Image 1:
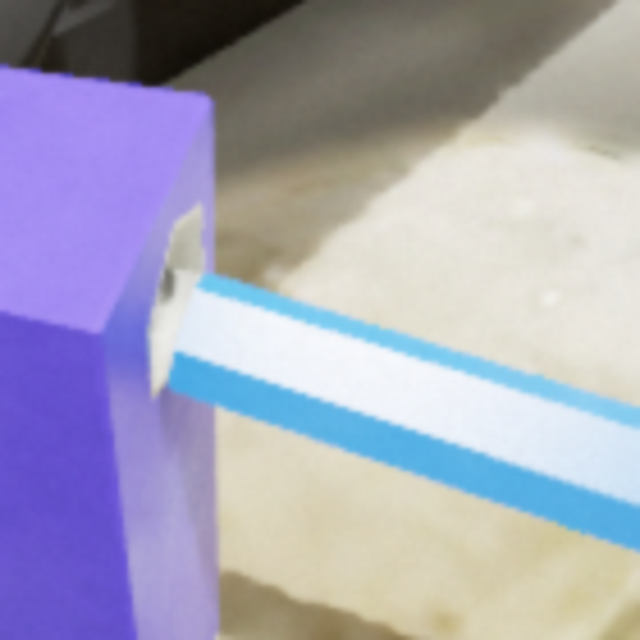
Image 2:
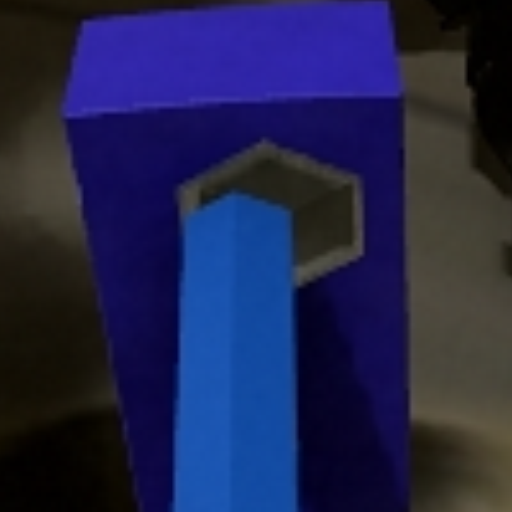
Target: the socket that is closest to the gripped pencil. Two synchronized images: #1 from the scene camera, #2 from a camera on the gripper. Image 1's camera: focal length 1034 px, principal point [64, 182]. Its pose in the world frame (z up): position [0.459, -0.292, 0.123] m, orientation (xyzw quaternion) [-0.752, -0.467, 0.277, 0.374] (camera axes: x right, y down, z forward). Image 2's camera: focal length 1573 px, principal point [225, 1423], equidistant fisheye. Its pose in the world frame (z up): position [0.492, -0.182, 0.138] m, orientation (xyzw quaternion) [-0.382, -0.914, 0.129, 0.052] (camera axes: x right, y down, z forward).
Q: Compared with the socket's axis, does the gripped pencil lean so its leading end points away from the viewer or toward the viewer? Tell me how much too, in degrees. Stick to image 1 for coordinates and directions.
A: 6° toward
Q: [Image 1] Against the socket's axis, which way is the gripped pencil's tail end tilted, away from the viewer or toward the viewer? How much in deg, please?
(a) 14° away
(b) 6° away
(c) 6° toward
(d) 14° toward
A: b
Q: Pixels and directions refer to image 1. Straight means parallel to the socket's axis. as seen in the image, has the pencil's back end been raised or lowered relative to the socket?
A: it's been lowered.
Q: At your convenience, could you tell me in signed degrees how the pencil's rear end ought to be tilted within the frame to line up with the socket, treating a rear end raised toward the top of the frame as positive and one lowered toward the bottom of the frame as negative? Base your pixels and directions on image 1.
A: +6°
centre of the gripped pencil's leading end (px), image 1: [186, 329]
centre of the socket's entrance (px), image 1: [177, 298]
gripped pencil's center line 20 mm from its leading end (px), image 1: [457, 418]
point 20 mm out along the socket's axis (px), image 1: [450, 355]
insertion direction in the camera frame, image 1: [-0.92, -0.16, 0.34]
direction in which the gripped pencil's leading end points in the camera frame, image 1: [-0.93, -0.28, 0.25]
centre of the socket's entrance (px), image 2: [271, 220]
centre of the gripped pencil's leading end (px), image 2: [239, 234]
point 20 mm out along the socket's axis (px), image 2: [271, 352]
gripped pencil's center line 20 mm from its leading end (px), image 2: [238, 400]
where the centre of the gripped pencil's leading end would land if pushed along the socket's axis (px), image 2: [239, 226]
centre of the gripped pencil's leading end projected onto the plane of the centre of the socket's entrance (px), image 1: [168, 325]
